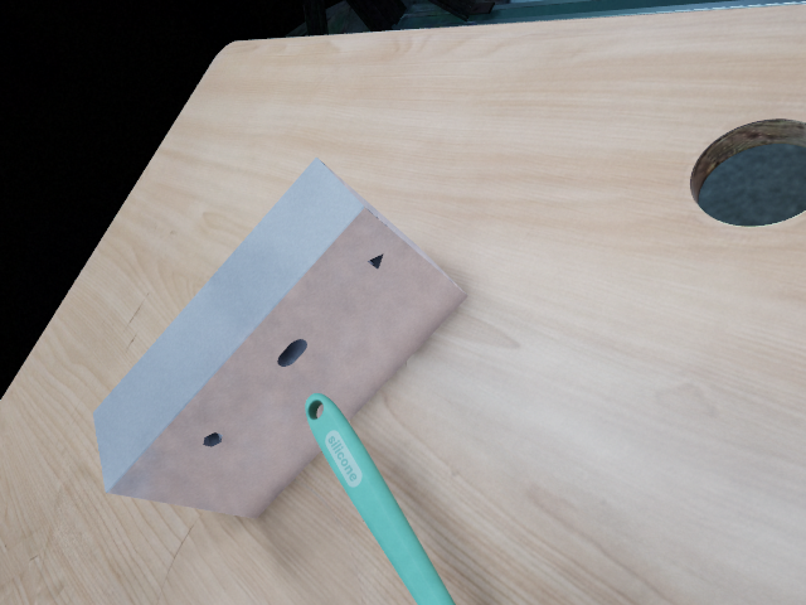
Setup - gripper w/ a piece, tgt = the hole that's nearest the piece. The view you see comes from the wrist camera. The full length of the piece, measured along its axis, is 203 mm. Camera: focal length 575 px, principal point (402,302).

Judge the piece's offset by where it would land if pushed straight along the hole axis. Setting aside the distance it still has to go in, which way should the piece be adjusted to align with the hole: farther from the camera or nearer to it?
Farther
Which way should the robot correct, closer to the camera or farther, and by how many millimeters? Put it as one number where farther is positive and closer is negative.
+1.8 mm
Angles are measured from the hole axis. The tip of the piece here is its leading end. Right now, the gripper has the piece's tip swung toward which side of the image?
Left
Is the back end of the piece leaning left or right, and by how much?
Right, 2°
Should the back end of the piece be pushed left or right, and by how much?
Left, 2°
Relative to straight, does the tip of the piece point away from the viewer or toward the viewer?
toward
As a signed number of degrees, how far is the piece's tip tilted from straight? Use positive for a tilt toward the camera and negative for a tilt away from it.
+6°
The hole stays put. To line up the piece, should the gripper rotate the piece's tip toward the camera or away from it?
Rotate the tip 6° away from the camera.
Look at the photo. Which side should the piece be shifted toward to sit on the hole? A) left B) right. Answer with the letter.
B
